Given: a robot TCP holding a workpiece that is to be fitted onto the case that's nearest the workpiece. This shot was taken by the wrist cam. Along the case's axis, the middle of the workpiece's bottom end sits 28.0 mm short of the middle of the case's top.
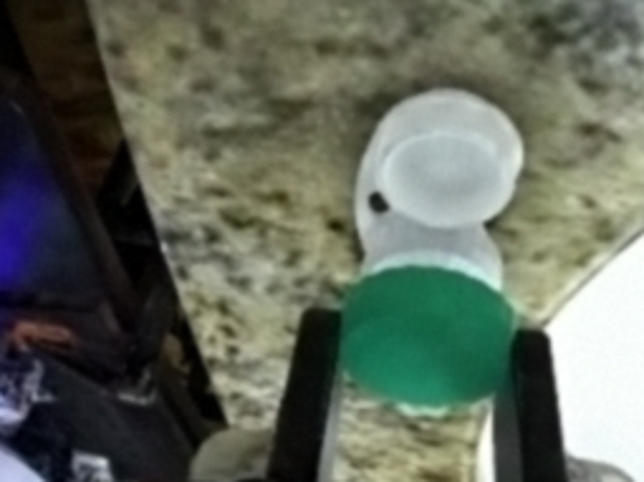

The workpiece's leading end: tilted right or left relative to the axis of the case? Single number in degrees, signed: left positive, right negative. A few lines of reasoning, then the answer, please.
Leading end at [428, 323]
10 mm back along its center line: [422, 371]
If it were straight, that would be at [423, 371]
The difference has a component of 1.1 px left
At about 5.93 px/mm, that's 1.1 / 5.93 = 0.2 mm
Its back end leans asin(0.2 / 10) = 1° that way, so its leading end points right
Final answer: -1

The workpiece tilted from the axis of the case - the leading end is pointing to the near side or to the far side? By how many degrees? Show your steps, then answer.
If it were straight, the workpiece would be seen about 54° from end-on
It's seen about 54° from end-on
Its back end leans 54 - 54 = 0°
Final answer: 0 degrees

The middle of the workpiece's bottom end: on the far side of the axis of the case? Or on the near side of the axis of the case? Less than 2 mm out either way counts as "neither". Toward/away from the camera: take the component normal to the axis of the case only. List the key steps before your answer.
Leading end at [428, 323], case at [444, 181]
Gap along the axis ≈ 28.0 mm
Pushed straight on, it lands at [441, 211]
Its miss has a component of 30.2 px to the far side
Scale that way ≈ 3.64 px/mm
Offset = 30.2 / 3.64 = 8.3 mm
Final answer: Far side

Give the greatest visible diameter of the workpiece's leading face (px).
181

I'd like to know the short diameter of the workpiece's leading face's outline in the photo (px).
108

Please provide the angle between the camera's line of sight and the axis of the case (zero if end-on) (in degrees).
43

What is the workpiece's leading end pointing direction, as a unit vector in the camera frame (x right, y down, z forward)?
[0.11, -0.80, 0.59]
